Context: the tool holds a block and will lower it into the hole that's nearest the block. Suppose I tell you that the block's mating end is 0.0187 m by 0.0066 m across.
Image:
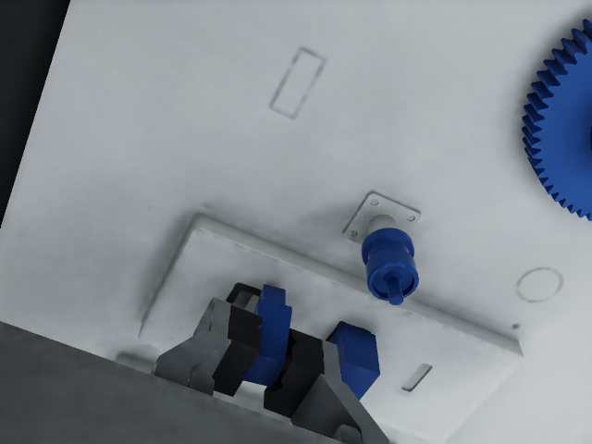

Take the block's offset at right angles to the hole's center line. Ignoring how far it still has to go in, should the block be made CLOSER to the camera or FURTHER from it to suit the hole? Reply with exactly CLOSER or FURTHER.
FURTHER
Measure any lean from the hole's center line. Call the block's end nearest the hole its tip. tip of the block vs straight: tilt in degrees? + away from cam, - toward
+6°
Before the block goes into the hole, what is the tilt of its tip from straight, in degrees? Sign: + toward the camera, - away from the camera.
-6°
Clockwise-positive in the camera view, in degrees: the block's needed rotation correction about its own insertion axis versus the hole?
9°
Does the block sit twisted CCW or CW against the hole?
It sits twisted 9° CCW.
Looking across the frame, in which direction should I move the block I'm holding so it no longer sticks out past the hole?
To the left.
